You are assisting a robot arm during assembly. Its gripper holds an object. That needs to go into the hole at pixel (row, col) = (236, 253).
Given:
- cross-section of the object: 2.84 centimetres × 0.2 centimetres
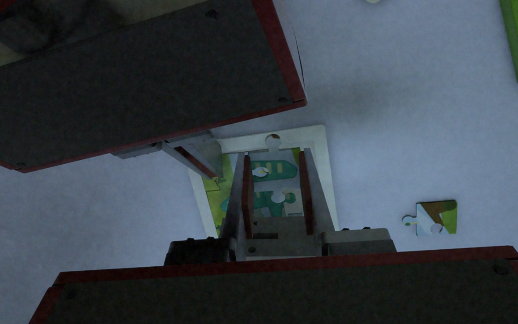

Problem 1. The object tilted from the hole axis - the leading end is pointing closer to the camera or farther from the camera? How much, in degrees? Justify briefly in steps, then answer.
Leading end at (278,201)
30 mm back along its center line: (275,163)
If it were straight, that would be at (273,162)
The difference has a component of 0.4 px closer to the camera
At about 1.14 px/mm, that's 0.4 / 1.14 = 0.4 mm
Its tail end leans asin(0.4 / 30) = 1° that way, so its leading end points farther from the camera
Answer: 1° farther

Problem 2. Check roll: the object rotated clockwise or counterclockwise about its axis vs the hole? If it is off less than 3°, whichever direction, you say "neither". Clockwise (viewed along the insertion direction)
counterclockwise

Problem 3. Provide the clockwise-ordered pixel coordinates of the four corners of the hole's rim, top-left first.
(229,233), (278,232), (277,238), (228,239)

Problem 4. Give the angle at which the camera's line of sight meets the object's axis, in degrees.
45

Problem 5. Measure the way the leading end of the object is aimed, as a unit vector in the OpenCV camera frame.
[0.10, 0.78, 0.62]

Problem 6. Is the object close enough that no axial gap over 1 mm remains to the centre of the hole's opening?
no

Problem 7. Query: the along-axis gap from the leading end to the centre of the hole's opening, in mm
26.1

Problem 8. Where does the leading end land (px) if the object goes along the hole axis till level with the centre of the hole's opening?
(282,230)
